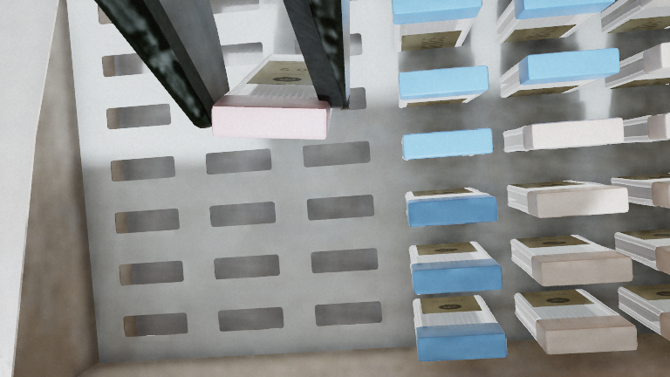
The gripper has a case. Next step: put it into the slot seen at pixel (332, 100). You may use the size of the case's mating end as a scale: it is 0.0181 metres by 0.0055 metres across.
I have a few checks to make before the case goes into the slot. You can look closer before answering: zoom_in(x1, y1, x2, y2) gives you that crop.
zoom_in(210, 0, 390, 180)
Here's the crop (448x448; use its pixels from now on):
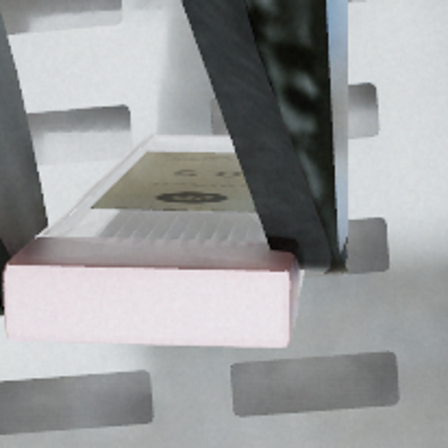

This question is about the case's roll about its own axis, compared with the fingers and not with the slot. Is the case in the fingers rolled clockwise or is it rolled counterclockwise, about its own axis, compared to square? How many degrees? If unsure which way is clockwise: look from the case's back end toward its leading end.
clockwise, 12°

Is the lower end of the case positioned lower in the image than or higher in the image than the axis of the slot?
higher

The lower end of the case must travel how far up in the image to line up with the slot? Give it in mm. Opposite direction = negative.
-8.4

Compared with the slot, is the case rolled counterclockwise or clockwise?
clockwise

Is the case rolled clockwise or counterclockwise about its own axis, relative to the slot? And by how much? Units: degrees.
clockwise, 6°

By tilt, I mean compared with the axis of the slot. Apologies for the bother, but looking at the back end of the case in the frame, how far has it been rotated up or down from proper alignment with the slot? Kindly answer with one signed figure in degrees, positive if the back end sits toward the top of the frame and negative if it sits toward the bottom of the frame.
-15°

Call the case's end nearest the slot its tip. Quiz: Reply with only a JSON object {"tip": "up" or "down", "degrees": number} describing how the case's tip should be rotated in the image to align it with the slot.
{"tip": "down", "degrees": 15}

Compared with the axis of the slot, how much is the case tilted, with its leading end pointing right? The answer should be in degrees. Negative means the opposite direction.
-3

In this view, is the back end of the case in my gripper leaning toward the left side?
No
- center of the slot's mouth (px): (304, 250)
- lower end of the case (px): (233, 161)
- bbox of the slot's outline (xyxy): [218, 215, 390, 285]
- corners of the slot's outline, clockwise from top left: (218, 229), (386, 215), (390, 272), (223, 285)
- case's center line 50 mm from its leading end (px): (184, 244)
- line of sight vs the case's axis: 8°
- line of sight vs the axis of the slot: 7°
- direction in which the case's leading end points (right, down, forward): [0.03, -0.29, 0.96]
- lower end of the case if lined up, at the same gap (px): (298, 244)
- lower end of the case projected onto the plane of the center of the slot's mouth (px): (241, 170)
